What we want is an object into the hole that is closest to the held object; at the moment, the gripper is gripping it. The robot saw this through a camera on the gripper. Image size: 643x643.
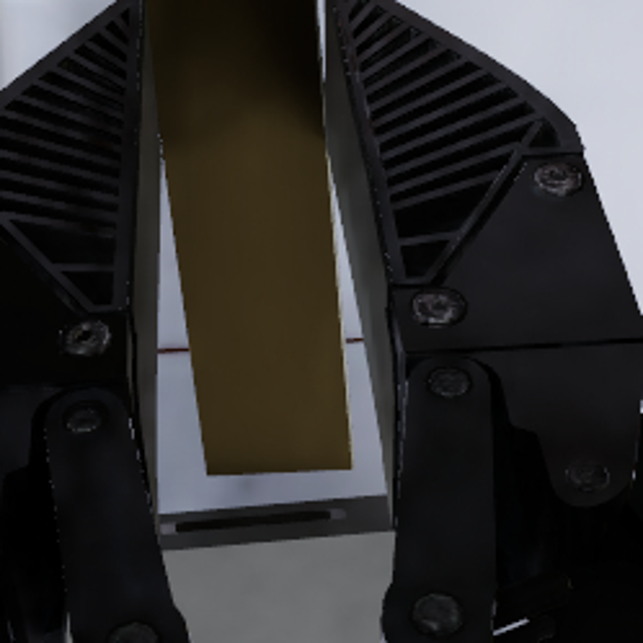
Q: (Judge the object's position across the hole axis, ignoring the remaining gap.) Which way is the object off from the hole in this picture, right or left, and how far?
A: Right, 5.0 mm

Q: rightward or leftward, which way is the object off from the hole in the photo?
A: rightward

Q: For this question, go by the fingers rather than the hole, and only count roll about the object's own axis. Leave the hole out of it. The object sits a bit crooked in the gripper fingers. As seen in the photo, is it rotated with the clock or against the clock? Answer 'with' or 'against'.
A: with

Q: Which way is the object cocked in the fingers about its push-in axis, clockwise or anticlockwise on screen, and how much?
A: clockwise, 5.2°

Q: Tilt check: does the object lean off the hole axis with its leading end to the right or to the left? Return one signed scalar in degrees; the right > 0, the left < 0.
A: 1.4

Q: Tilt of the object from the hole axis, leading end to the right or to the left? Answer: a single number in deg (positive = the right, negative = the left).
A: 1.4

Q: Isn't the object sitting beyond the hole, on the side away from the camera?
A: Yes

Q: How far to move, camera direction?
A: 5.8 mm toward the camera.

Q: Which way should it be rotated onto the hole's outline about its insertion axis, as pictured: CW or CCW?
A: CCW

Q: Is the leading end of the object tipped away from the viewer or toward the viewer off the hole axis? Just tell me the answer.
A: Toward
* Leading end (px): x=280, y=471
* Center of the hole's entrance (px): x=253, y=521
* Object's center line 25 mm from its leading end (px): x=266, y=340
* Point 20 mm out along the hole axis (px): x=244, y=428
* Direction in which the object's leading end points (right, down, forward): [0.09, 0.88, 0.46]
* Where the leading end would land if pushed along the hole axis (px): x=282, y=491
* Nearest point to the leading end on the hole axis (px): x=251, y=501
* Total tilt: 7.9°
